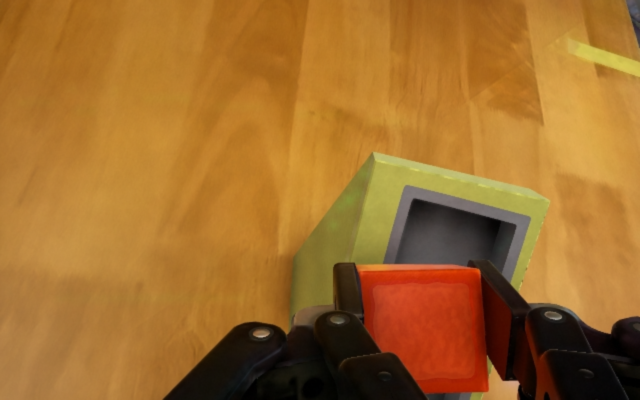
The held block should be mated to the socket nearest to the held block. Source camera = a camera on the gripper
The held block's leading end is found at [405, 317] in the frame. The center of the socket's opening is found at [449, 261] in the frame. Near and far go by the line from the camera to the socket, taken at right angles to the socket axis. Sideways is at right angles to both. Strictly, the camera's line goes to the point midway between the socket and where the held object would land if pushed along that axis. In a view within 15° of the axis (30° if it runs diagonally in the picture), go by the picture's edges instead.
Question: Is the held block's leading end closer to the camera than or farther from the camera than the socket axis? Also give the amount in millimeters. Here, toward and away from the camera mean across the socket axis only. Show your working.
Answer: Leading end at [405, 317], socket at [449, 261]
Gap along the axis ≈ 21.7 mm
Pushed straight in, it lands at [399, 292]
Its miss has a component of 14.2 px farther from the camera
Scale that way ≈ 2.4 px/mm
Offset = 14.2 / 2.4 = 5.9 mm
Answer: Farther, 5.9 mm
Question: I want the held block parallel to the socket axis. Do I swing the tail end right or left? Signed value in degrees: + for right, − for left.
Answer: -11
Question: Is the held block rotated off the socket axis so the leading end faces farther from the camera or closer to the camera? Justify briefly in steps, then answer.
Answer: Leading end at [405, 317]
20 mm back along its center line: [417, 325]
If it were straight, that would be at [411, 345]
The difference has a component of 15.2 px closer to the camera
At about 2.92 px/mm, that's 15.2 / 2.92 = 5.2 mm
Its tail end leans asin(5.2 / 20) = 15° that way, so its leading end points farther from the camera
Answer: Farther
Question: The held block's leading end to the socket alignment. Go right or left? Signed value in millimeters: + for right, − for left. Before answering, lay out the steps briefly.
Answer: Leading end at [405, 317], socket at [449, 261]
Gap along the axis ≈ 21.7 mm
Pushed straight in, it lands at [399, 292]
Its miss has a component of 57.8 px left
Scale that way ≈ 2.57 px/mm
Offset = 57.8 / 2.57 = 22.5 mm
Answer: +22.5
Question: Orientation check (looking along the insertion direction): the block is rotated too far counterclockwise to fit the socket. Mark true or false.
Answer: True
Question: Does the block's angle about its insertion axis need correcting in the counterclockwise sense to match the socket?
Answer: No.
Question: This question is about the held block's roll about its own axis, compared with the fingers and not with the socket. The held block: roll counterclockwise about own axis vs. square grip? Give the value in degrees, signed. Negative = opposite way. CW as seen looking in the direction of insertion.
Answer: +1
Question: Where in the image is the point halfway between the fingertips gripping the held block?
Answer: [409, 285]
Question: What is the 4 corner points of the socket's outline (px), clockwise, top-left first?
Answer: [412, 197], [518, 223], [485, 321], [384, 297]
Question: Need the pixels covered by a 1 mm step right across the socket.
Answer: 2.6
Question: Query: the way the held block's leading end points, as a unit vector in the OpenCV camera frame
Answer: [-0.02, 0.09, 1.00]
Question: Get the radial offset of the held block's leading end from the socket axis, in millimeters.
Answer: 23.3 mm
